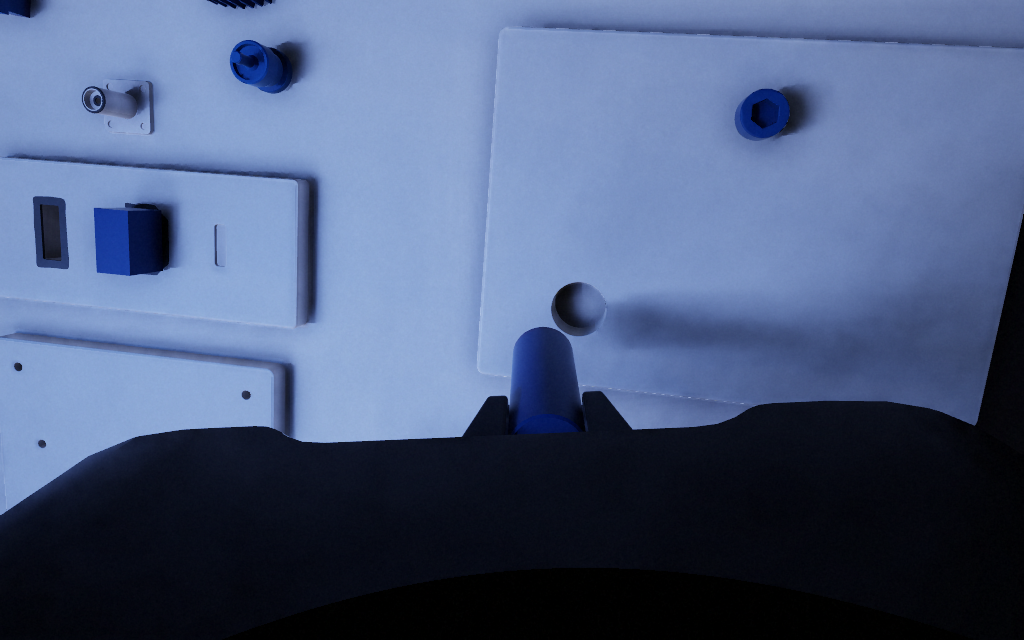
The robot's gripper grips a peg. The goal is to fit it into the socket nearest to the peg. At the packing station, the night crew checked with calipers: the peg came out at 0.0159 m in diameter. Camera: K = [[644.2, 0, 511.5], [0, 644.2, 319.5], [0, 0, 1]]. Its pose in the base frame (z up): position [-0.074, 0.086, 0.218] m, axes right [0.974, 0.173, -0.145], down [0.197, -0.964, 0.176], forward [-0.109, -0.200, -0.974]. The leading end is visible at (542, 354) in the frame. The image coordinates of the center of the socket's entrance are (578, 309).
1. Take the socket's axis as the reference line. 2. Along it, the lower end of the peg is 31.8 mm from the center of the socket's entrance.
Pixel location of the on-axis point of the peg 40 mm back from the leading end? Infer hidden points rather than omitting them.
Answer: (546, 428)

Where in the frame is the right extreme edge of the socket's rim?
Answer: (606, 310)

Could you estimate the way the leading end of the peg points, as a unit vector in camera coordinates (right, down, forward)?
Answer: [0.03, -0.33, 0.94]

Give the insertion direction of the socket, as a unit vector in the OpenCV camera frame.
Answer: [0.15, -0.18, 0.97]

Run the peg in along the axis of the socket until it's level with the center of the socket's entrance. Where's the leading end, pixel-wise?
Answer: (552, 331)

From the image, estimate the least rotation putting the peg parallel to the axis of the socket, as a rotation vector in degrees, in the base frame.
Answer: [-8, -8, 0]

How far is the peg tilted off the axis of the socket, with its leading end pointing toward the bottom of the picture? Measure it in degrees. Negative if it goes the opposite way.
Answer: -9

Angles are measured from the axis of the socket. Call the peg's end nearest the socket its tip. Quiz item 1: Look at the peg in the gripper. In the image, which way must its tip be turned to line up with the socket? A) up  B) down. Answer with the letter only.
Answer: B

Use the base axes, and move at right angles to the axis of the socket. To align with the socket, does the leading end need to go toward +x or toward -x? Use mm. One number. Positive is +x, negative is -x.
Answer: +6.6

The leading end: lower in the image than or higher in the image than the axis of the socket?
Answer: lower

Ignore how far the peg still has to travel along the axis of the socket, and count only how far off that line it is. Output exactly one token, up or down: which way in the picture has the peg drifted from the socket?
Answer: down

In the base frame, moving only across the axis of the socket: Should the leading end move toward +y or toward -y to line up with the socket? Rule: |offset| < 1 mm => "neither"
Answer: +y

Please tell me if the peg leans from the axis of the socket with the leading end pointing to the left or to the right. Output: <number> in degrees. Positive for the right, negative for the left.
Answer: -7

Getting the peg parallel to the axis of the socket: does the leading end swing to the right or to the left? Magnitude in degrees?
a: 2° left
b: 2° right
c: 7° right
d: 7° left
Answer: c

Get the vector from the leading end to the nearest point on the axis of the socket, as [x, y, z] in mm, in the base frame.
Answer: [6.6, 8.4, 0.0]
